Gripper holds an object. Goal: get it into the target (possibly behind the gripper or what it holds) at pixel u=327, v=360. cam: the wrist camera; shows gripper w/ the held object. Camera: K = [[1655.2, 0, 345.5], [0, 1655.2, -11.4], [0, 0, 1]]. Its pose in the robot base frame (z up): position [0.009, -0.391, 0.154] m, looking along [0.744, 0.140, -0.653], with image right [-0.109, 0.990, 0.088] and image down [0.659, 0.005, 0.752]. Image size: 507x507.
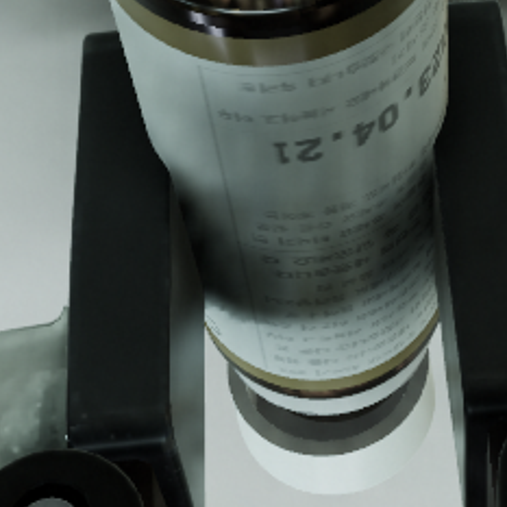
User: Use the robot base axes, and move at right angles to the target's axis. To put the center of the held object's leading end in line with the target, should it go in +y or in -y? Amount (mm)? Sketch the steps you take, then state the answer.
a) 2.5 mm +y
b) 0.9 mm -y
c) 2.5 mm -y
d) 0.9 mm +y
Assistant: Move right ≈ -0.7 mm, along [-0.20, 0.97, -0.11]
Move away from the camera ≈ 1.6 mm, along [0.02, -0.11, -0.99]
y: -0.7 × 0.97 + 1.6 × -0.11 = -0.9 mm
So: b
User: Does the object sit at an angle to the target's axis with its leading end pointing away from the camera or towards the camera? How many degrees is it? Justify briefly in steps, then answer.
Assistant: If it were straight, the object would be seen about 29° from end-on
It's seen about 24° from end-on
Its rear end leans 29 - 24 = 5° towards the camera, so its leading end points away from the camera
So: away, 5°
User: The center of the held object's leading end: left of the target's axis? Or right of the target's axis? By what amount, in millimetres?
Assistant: right, 0.7 mm
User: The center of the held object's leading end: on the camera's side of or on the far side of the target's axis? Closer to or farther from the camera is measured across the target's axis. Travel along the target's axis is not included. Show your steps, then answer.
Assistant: Leading end at [331, 347], target at [327, 360]
Gap along the axis ≈ 5.5 mm
Pushed straight in, it lands at [337, 372]
Its miss has a component of 13.5 px towards the camera
Scale that way ≈ 8.58 px/mm
Offset = 13.5 / 8.58 = 1.6 mm
So: camera's side
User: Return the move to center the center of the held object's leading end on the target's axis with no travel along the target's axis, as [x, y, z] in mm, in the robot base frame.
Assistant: [0.2, -0.9, -1.5]
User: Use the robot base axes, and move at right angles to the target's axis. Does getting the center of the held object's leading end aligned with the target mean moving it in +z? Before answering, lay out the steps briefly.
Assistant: Move right ≈ -0.7 mm, along [-0.20, 0.97, -0.11]
Move away from the camera ≈ 1.6 mm, along [0.02, -0.11, -0.99]
z: -0.7 × -0.11 + 1.6 × -0.99 = -1.5 mm
So: no
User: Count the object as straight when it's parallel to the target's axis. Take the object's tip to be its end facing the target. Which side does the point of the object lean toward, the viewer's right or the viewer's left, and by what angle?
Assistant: The viewer's left, 2°
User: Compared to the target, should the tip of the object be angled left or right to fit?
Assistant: Right.
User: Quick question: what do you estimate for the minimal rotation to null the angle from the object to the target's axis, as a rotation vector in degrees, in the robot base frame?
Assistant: [1, -4, 2]
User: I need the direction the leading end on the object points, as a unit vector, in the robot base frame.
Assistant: [0.98, 0.17, -0.08]
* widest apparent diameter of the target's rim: 171 px
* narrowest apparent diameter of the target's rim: 152 px
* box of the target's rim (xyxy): [244, 286, 411, 439]
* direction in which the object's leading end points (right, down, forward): [0.05, 0.59, 0.80]
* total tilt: 5°
